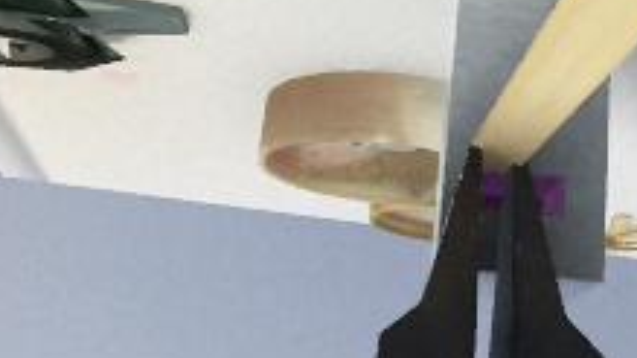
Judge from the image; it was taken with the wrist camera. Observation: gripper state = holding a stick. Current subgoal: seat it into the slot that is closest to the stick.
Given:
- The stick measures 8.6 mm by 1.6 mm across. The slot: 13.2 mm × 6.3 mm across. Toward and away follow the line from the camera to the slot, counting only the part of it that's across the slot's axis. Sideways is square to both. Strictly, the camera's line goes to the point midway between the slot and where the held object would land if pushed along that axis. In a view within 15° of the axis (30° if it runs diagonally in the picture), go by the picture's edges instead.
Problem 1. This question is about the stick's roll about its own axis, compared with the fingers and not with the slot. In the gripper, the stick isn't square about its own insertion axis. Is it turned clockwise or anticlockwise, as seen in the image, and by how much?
clockwise, 20.7°
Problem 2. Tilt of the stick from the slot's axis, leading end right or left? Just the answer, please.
Left
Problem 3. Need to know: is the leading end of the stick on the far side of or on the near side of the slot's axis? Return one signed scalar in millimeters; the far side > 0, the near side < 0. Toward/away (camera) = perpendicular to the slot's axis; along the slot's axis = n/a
+1
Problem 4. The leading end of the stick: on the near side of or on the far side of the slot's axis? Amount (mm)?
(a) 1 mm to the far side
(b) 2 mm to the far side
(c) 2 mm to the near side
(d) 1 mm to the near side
a
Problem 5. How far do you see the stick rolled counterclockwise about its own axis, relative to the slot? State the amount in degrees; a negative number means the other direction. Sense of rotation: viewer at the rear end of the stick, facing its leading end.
-21.7
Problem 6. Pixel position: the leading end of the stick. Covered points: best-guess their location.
x=489, y=162
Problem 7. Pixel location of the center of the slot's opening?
x=520, y=192
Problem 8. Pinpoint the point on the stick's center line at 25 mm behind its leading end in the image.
x=518, y=124
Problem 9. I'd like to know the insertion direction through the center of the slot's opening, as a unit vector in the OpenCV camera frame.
[-0.04, 0.26, 0.96]
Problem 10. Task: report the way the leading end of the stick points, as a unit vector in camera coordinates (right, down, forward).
[-0.11, 0.22, 0.97]
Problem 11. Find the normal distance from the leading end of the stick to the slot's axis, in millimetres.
7
